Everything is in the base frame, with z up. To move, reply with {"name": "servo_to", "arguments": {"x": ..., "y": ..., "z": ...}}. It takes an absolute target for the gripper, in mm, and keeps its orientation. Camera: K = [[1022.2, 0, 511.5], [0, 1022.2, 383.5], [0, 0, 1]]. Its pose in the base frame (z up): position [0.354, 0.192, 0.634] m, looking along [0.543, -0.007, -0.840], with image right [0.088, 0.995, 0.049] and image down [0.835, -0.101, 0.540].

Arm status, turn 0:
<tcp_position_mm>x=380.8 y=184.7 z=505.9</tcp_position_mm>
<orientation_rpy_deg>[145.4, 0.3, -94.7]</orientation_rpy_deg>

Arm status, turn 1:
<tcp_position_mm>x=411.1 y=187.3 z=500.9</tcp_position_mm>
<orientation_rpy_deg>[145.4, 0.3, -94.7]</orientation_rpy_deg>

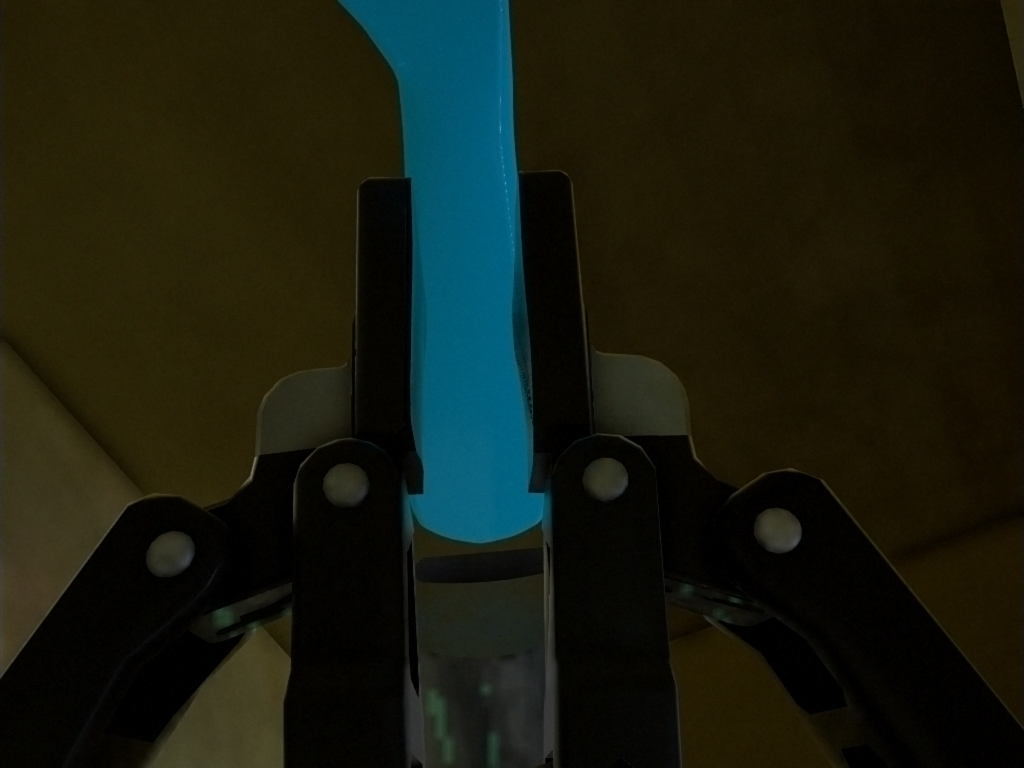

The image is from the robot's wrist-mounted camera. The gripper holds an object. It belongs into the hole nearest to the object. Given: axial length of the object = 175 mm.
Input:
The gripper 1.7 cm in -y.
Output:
{"name": "servo_to", "arguments": {"x": 411.1, "y": 170.3, "z": 500.9}}
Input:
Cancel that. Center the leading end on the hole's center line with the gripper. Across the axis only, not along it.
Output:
{"name": "servo_to", "arguments": {"x": 411.1, "y": 187.5, "z": 500.5}}
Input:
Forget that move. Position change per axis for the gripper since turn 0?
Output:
x=30.3 y=2.6 z=-5.0
